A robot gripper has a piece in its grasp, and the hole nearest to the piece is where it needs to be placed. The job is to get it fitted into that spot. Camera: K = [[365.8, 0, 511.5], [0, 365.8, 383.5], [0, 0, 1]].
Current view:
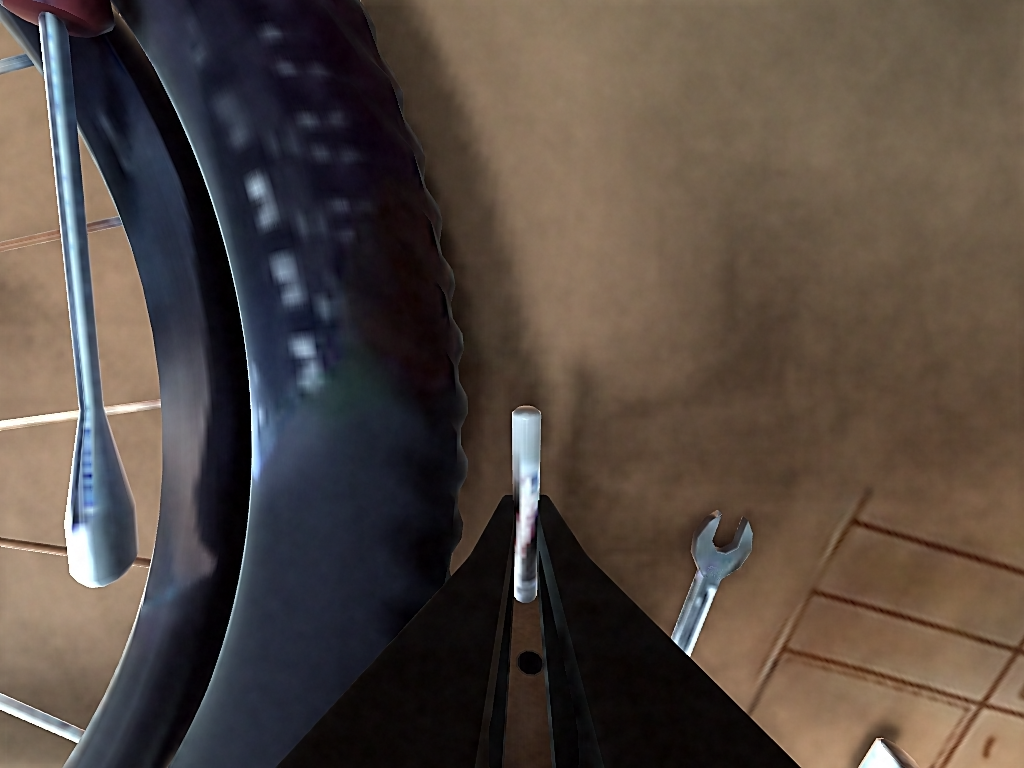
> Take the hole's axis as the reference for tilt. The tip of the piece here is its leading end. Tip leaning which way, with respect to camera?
Away from the camera.
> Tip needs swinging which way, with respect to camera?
Toward the camera.
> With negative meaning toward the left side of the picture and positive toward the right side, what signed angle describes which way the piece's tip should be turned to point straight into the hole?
-2.8°
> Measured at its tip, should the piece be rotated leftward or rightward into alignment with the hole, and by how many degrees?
Leftward, 2.8°
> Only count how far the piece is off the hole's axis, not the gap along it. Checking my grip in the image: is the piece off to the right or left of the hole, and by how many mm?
Left, 3.3 mm
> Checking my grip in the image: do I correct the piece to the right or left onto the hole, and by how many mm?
Right, 3.3 mm
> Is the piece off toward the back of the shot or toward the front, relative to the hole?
Toward the back
